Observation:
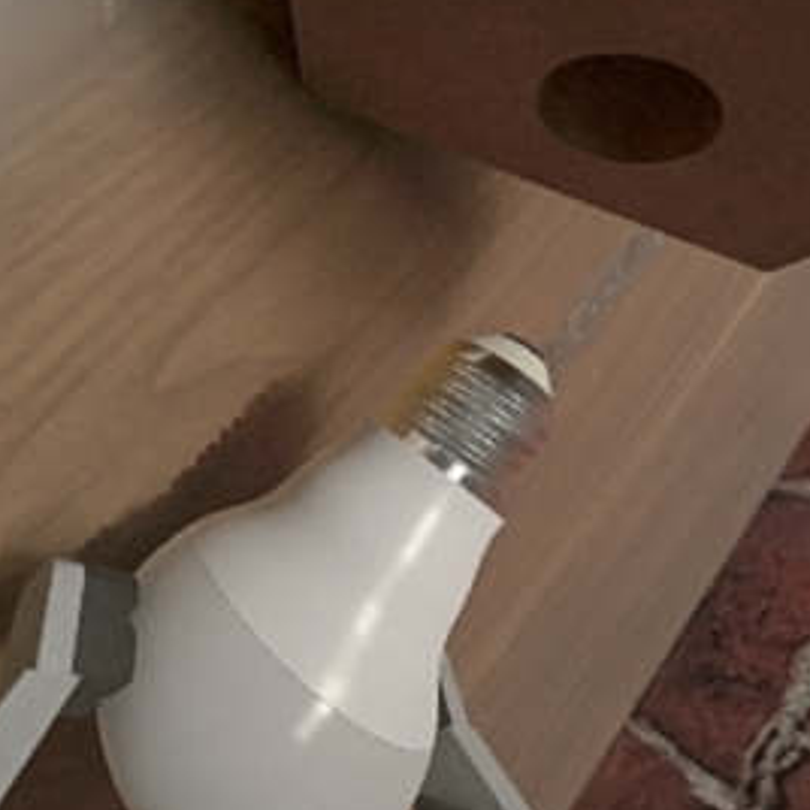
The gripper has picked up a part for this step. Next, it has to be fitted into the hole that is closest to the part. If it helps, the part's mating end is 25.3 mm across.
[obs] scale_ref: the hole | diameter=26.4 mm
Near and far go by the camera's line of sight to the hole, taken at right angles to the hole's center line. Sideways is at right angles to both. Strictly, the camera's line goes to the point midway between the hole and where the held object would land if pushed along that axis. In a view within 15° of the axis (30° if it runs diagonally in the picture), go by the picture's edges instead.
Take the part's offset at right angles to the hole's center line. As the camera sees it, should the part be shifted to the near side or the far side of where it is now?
the near side
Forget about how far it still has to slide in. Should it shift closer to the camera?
Yes
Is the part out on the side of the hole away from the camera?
Yes
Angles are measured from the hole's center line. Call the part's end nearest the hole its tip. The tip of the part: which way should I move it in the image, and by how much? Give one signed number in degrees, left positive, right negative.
11°
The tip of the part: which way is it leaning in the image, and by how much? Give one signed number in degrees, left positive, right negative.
-11°
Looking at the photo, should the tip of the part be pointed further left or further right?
It should be pointed further left.
